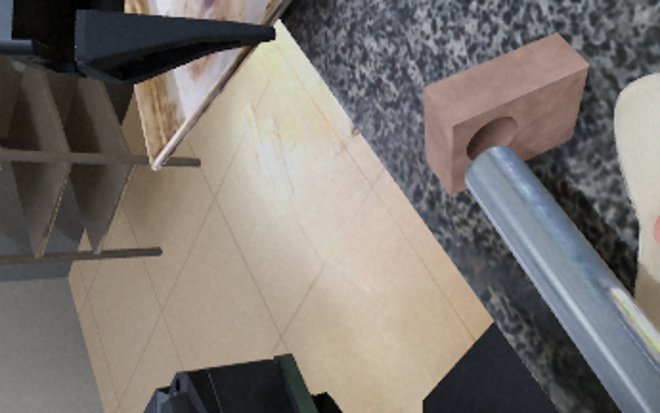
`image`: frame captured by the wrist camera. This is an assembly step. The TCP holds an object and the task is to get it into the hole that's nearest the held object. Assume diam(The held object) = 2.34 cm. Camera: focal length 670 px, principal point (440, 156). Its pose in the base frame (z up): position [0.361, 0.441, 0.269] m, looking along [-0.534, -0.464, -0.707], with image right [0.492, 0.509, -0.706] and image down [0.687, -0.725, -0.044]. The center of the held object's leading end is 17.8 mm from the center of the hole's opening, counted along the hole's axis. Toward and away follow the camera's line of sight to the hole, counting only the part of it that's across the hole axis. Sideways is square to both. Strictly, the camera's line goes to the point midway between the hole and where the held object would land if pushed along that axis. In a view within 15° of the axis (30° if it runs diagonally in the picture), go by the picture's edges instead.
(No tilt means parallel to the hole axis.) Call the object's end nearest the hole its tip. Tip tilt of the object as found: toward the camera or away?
As found, the tip is tilted 8° away from the camera.
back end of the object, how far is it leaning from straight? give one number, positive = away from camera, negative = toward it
-8°
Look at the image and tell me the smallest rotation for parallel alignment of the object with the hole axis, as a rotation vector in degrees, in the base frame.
[0, 8, -4]
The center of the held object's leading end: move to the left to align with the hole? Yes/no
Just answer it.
no
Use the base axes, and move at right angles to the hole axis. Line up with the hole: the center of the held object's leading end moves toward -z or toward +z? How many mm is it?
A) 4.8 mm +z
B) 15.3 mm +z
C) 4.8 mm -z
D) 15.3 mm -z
D
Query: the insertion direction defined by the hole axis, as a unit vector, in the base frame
[-1.00, 0.00, 0.00]
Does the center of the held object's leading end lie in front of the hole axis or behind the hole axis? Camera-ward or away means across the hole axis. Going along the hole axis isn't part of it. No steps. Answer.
in front
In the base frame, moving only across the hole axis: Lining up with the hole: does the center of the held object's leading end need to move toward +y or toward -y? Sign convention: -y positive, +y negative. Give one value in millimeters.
-0.4
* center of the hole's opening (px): (492, 139)
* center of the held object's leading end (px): (490, 168)
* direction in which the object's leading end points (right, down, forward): [-0.43, -0.63, 0.65]
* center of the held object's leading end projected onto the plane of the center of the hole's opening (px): (467, 137)
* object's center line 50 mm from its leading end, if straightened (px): (566, 267)
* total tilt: 8°
